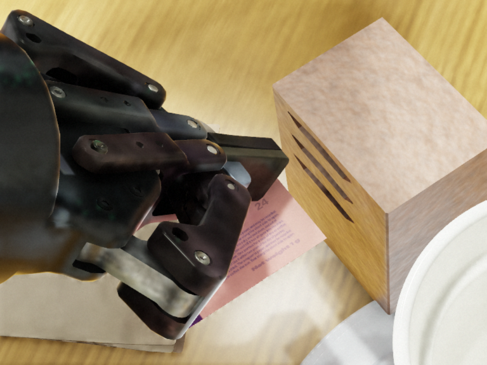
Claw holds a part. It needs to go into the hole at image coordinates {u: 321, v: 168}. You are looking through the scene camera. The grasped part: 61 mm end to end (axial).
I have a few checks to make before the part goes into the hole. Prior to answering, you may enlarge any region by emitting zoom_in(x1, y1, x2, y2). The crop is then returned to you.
zoom_in(200, 80, 430, 310)
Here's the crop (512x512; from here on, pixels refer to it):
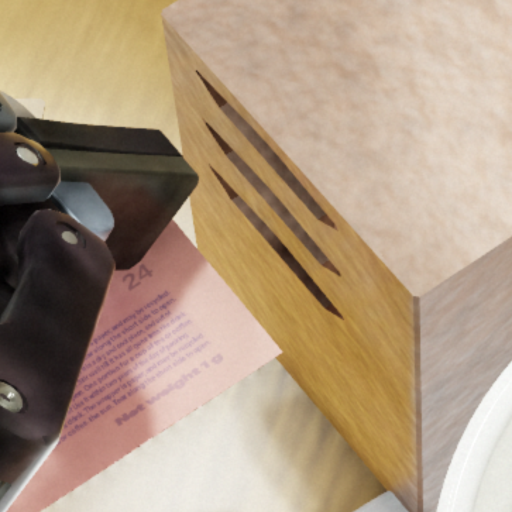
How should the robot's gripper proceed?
Swing the part's rear end 4° towards the camera, pivoting on its leading end. Move the part 6 mm up in the image. Then guide it straight in.
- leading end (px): (220, 275)
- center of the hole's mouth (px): (270, 198)
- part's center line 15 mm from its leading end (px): (144, 326)
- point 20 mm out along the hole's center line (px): (170, 262)
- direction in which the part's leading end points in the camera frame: [0.82, -0.55, 0.14]
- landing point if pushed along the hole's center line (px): (291, 229)
